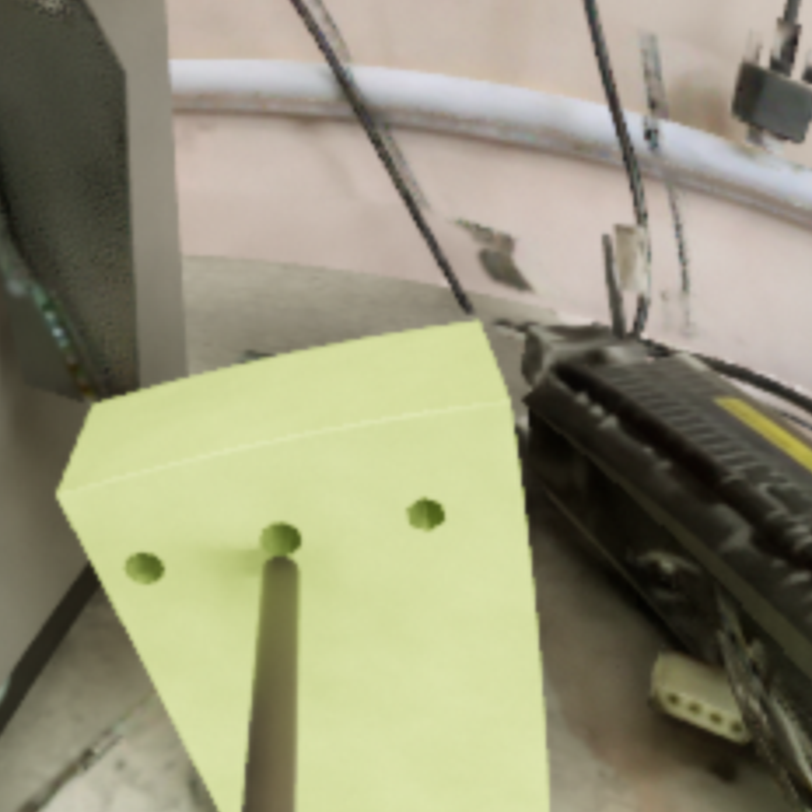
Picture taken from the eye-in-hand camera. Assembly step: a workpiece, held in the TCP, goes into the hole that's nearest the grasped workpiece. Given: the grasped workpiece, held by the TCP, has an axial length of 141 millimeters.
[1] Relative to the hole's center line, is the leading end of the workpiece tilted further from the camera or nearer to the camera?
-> Further
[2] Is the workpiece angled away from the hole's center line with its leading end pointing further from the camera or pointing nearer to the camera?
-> Further
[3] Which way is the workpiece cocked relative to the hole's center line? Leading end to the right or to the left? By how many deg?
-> 0°
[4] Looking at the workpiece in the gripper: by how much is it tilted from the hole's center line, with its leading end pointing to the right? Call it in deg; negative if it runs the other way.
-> 0
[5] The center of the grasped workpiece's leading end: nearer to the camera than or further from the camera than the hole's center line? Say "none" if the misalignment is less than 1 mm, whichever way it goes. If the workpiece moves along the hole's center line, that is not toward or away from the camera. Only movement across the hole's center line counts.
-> Further
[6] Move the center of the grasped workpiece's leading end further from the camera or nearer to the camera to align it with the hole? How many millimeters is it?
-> Nearer, 2 mm
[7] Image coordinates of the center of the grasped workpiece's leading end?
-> (280, 571)
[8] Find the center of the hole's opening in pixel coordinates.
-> (280, 539)
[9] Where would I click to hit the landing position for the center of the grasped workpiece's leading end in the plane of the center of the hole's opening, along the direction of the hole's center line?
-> (282, 550)
